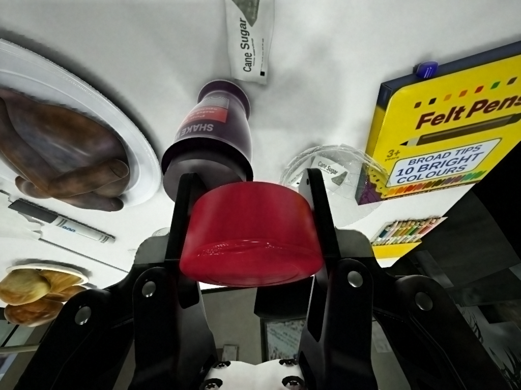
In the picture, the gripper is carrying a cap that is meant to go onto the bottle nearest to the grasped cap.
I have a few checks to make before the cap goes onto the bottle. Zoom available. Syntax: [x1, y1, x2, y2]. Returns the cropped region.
[80, 70, 360, 350]
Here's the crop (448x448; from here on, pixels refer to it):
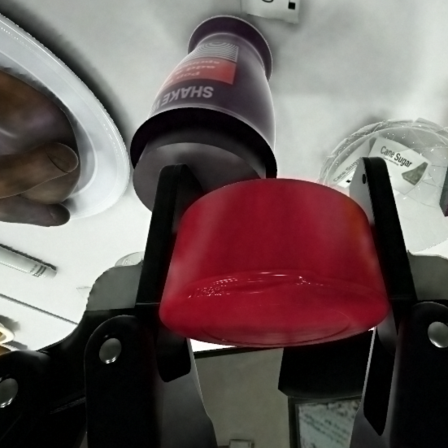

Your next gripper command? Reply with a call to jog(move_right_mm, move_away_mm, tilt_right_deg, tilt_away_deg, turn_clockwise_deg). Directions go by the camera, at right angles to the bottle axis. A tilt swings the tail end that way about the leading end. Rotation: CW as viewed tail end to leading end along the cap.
jog(-22.9, 8.8, 0, -3, 0)
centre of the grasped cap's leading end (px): x=276, y=240
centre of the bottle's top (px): x=202, y=194
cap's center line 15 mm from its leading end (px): x=276, y=295
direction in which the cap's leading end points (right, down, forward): [-0.04, -0.78, 0.63]
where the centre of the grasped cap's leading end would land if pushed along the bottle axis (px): x=274, y=183
